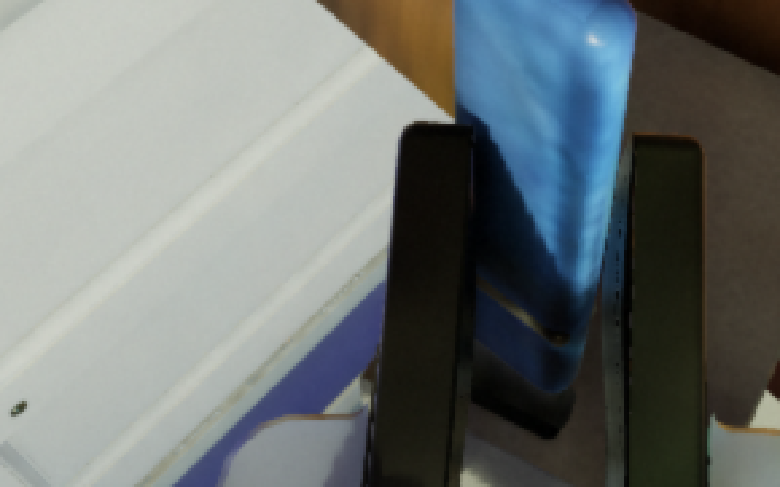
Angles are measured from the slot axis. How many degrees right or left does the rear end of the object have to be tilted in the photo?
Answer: 2° right.
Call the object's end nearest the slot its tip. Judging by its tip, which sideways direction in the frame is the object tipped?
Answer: Right
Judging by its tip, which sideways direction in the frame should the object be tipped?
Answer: Left
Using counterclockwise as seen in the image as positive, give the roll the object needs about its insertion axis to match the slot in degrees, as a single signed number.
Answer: 15
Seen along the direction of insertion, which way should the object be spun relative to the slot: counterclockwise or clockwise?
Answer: It should be spun counterclockwise.
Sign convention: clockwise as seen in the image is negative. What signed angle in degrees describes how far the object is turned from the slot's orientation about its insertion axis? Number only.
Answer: -15
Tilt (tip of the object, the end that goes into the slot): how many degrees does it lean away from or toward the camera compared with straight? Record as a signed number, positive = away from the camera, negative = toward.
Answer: -10°
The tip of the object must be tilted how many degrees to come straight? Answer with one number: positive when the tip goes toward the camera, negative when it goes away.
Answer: -10°
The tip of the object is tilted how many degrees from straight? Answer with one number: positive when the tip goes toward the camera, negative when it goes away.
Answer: +10°
